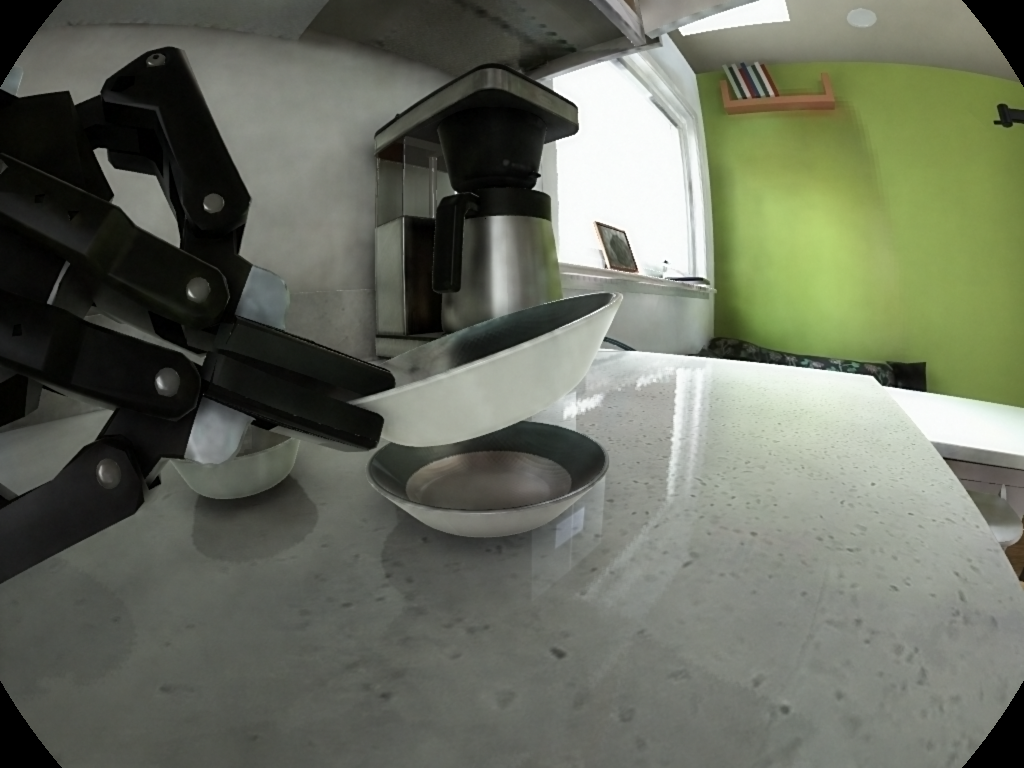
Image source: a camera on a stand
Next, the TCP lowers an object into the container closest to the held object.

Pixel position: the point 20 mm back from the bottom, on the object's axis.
(466, 339)
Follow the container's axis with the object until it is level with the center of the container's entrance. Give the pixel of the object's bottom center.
(492, 485)
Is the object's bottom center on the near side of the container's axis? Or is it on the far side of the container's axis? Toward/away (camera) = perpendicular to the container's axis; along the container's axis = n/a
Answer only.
Near side
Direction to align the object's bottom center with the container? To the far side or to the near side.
Far side
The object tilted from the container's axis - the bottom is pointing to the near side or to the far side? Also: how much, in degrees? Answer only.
Far side, 1.5°
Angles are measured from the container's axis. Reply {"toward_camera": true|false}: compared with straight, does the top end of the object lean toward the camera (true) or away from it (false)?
{"toward_camera": true}
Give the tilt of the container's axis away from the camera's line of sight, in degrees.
69.0°
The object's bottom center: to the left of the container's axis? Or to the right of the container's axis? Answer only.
Right
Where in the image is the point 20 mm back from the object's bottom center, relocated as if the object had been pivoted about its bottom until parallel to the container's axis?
(487, 335)
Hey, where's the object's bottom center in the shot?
(489, 404)
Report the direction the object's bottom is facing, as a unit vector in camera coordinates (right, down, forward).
[0.32, 0.92, 0.23]
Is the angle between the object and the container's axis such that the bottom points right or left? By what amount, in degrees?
Right, 17.3°
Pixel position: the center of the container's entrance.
(487, 454)
